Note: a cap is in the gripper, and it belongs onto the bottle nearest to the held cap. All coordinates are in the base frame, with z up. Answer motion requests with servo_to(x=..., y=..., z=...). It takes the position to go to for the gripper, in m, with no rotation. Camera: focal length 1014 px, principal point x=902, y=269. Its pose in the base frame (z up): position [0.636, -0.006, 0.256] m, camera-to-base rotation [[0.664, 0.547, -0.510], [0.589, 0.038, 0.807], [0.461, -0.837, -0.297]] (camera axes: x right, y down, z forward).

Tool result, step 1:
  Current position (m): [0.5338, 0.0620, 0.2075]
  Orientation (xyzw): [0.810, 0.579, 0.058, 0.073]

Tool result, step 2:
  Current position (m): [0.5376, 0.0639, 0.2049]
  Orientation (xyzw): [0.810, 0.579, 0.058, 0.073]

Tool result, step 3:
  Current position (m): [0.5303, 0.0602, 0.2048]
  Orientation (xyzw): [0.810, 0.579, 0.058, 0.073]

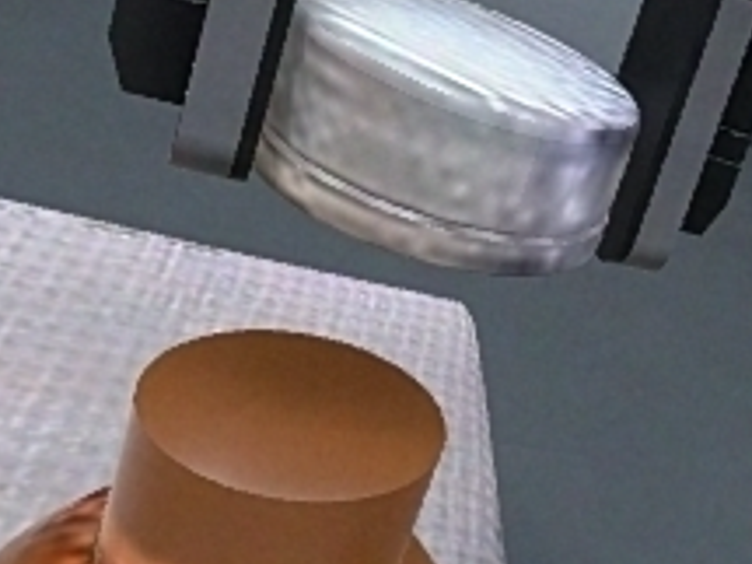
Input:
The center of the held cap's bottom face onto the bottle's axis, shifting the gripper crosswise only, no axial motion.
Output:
servo_to(x=0.5336, y=0.0521, z=0.2048)

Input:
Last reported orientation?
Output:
[0.810, 0.579, 0.058, 0.073]

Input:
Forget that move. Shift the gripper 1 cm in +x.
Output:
servo_to(x=0.5403, y=0.0602, z=0.2048)
